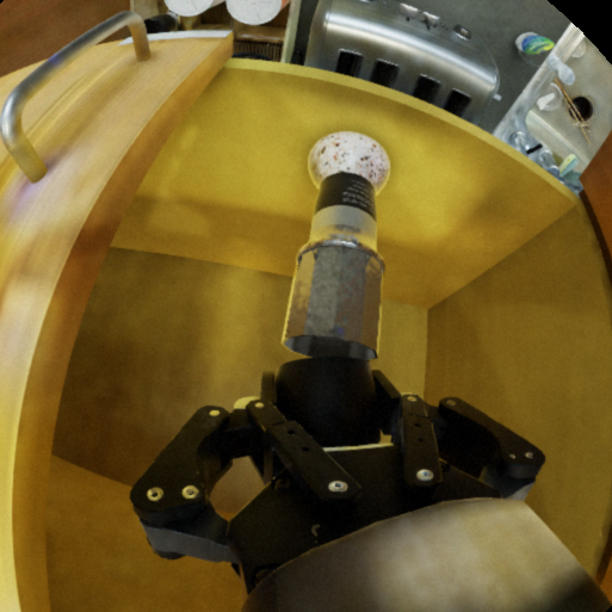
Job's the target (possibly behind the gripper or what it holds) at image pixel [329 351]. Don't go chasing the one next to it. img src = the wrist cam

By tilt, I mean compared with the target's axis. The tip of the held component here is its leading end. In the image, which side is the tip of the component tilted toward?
Left
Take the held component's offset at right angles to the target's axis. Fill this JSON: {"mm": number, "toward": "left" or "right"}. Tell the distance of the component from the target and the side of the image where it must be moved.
{"mm": 1.8, "toward": "right"}
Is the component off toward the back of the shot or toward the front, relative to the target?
Toward the back
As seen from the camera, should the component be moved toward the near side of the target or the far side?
near
